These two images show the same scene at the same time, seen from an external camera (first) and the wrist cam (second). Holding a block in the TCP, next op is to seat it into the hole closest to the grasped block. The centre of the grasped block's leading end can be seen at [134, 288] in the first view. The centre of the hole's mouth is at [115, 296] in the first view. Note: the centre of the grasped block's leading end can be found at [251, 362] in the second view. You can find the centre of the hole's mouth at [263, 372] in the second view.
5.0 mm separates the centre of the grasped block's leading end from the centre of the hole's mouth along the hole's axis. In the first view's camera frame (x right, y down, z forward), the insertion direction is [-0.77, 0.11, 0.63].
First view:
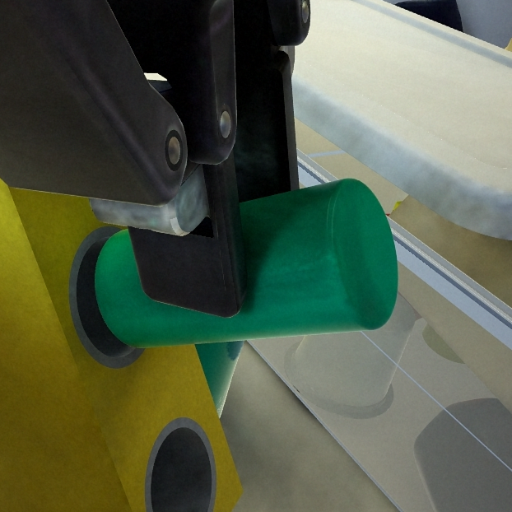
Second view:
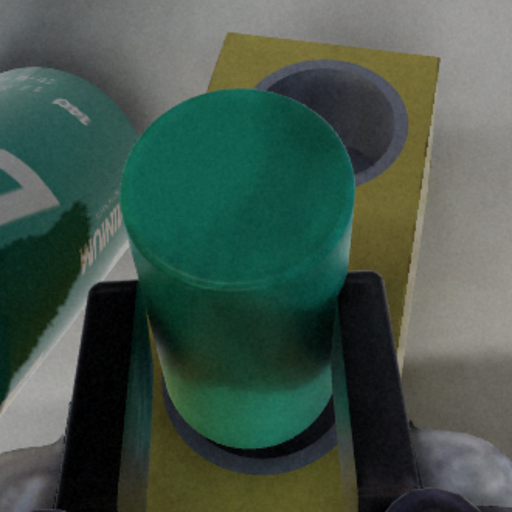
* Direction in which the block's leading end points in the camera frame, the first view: [-0.71, 0.16, 0.69]
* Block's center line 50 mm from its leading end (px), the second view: [237, 218]
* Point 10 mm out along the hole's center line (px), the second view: [260, 344]
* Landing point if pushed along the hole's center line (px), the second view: [253, 375]
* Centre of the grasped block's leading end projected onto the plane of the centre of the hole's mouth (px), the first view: [117, 290]
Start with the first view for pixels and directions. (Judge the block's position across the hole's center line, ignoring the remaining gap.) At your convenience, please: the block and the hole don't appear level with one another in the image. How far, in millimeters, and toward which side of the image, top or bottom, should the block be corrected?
Toward the bottom, 1.6 mm
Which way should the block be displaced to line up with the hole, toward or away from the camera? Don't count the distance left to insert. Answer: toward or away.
toward
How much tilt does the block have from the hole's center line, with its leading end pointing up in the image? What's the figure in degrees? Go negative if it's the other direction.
-3
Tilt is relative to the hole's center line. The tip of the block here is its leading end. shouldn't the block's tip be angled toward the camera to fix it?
yes
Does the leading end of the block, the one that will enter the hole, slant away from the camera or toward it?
away
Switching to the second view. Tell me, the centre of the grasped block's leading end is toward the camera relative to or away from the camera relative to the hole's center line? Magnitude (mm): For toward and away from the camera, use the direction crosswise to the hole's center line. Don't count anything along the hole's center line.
Toward, 0.4 mm
